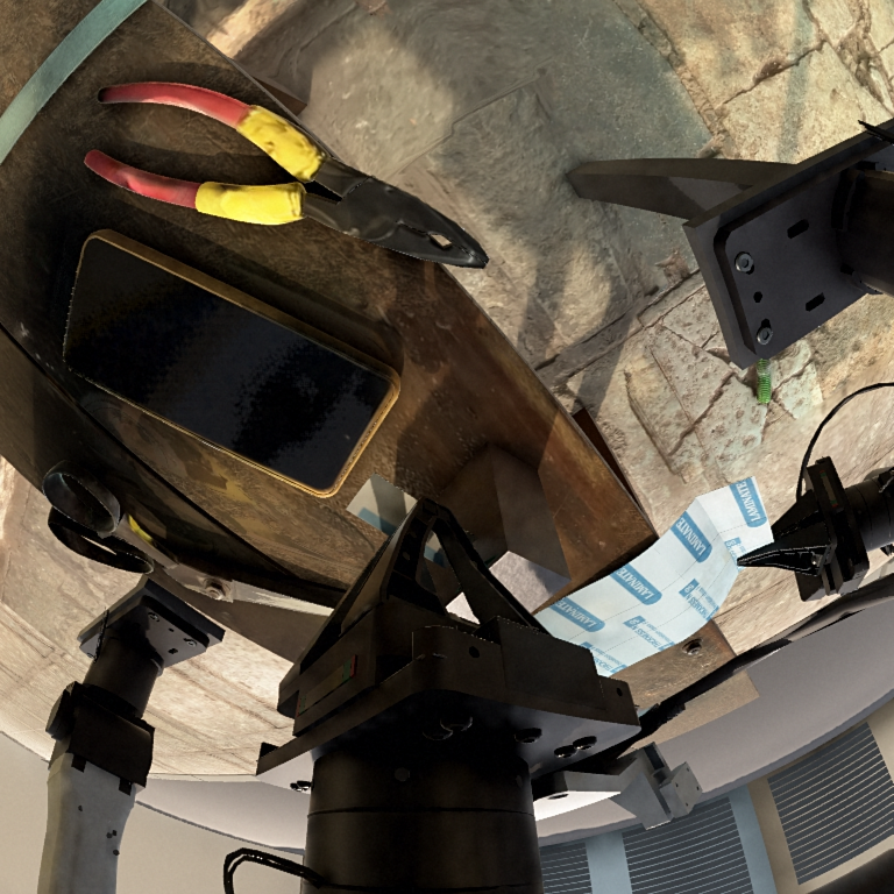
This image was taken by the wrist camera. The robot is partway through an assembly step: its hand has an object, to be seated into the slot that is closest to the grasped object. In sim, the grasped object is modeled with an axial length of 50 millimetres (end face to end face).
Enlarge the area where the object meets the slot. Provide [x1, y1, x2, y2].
[310, 420, 530, 640]
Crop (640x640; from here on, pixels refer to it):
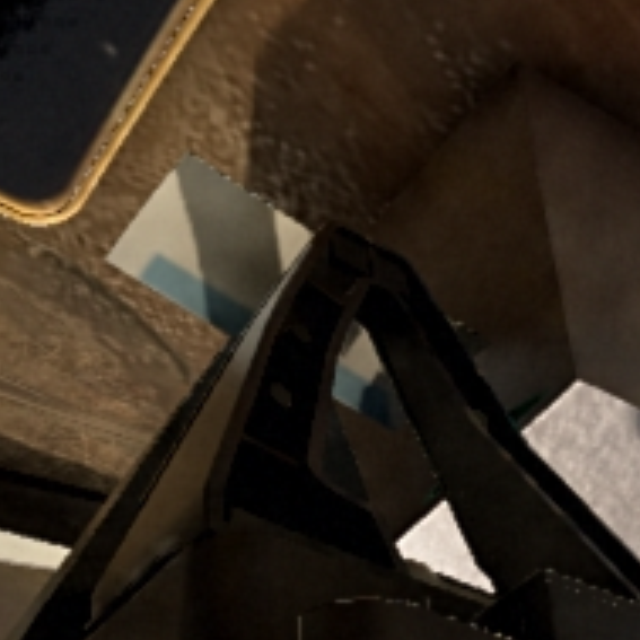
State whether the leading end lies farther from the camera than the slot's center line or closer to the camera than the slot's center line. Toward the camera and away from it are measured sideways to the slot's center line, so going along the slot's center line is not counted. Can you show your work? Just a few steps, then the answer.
Leading end at (442, 386), slot at (483, 442)
Gap along the axis ≈ 1.0 mm
Pushed straight in, it lands at (448, 388)
Its miss has a component of 53.5 px farther from the camera
Scale that way ≈ 3.47 px/mm
Offset = 53.5 / 3.47 = 15.4 mm
Answer: farther
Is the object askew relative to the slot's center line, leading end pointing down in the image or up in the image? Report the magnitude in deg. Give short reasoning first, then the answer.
Leading end at (442, 386)
50 mm back along its center line: (146, 204)
If it were straight, that would be at (133, 237)
The difference has a component of 36.7 px up in the image
At about 7.51 px/mm, that's 36.7 / 7.51 = 4.9 mm
Its tail end leans asin(4.9 / 50) = 6° that way, so its leading end points down in the image
Answer: 6° down
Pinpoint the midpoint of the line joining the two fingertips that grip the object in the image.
(324, 311)
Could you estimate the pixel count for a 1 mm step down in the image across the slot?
7.4
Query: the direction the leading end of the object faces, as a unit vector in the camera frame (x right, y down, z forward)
[0.80, 0.55, 0.24]
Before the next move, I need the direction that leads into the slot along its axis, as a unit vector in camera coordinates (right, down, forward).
[0.82, 0.47, 0.33]
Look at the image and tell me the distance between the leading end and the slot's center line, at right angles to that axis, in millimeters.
16.1
